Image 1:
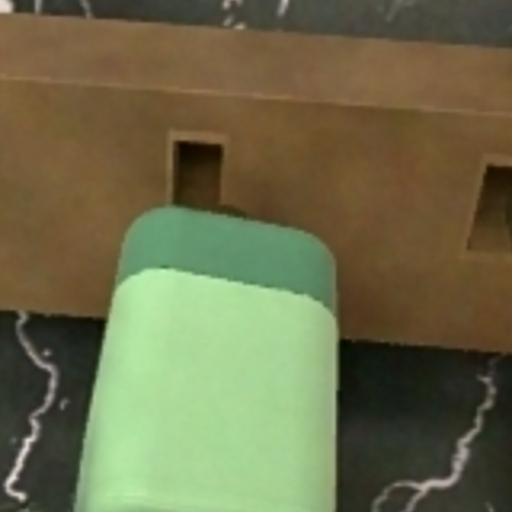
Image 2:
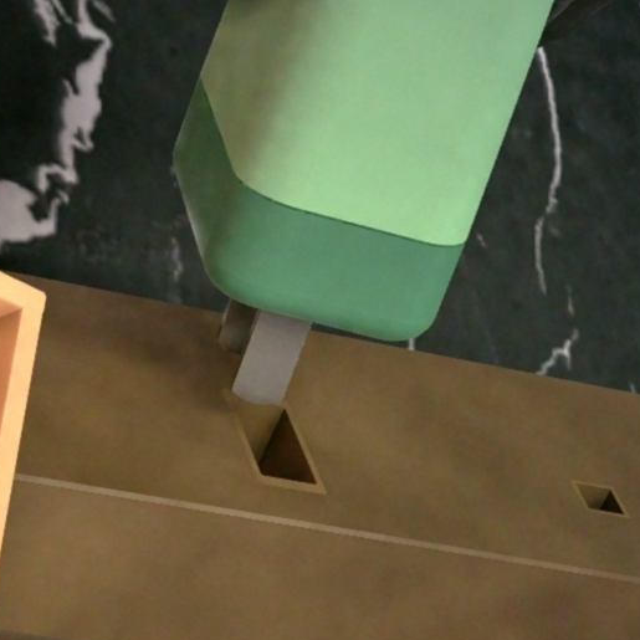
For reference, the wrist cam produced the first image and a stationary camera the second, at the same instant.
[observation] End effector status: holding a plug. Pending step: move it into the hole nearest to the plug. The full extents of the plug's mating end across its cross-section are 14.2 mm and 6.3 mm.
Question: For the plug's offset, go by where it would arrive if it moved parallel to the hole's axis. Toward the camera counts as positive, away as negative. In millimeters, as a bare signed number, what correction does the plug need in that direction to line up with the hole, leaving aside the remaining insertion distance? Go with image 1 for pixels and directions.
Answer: 6
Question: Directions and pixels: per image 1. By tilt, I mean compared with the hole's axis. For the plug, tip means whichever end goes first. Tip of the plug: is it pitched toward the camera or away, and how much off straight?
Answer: Toward, 7°
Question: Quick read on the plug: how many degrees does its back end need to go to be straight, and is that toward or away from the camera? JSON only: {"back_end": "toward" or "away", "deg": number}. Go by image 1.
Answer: {"back_end": "toward", "deg": 7}
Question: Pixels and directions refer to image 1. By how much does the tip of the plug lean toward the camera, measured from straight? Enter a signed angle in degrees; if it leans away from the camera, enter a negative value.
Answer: 7°
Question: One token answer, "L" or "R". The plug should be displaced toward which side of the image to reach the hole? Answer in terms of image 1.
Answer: L
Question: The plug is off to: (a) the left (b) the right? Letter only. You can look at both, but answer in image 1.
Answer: b
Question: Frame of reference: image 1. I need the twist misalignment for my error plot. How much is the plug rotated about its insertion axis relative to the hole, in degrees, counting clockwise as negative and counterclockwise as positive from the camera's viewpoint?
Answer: -9°
